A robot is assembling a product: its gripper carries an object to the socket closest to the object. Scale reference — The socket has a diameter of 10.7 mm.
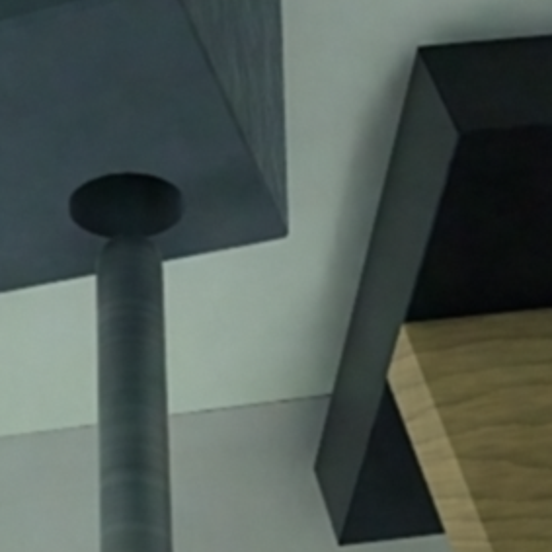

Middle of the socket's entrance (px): (126, 207)
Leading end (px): (128, 240)
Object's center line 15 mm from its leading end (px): (132, 381)
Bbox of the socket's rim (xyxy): [67, 172, 185, 239]
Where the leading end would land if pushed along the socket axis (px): (128, 209)
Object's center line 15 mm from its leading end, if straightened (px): (128, 393)
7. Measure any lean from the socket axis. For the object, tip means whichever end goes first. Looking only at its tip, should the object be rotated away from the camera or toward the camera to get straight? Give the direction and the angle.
Toward the camera, 8°
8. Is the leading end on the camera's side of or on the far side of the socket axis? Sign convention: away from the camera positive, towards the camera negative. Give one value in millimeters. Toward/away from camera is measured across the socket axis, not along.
0.4
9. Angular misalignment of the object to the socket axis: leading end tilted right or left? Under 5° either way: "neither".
neither
